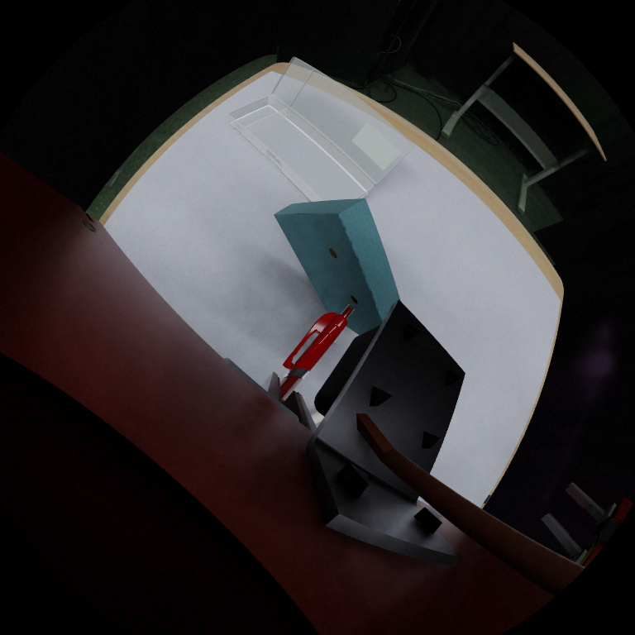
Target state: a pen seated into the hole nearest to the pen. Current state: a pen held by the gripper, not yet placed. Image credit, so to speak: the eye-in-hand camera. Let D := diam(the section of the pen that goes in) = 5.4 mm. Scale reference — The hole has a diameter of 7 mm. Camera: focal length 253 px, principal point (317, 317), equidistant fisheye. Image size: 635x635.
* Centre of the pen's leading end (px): (352, 305)
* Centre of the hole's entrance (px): (354, 299)
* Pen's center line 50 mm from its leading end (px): (306, 362)
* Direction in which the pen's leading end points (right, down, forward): [0.62, -0.73, 0.30]
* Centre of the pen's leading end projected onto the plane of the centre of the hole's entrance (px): (357, 302)
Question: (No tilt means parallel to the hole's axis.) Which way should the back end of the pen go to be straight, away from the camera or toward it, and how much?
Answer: Away from the camera, 7 degrees.
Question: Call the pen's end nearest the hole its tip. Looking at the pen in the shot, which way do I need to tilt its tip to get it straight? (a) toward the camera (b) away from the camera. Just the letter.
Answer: a
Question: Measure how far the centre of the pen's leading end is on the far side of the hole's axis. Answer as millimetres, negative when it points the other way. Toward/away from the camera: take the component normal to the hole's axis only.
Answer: -1.8
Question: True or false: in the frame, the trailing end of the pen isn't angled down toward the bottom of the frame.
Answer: False
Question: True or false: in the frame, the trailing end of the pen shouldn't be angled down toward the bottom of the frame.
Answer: True
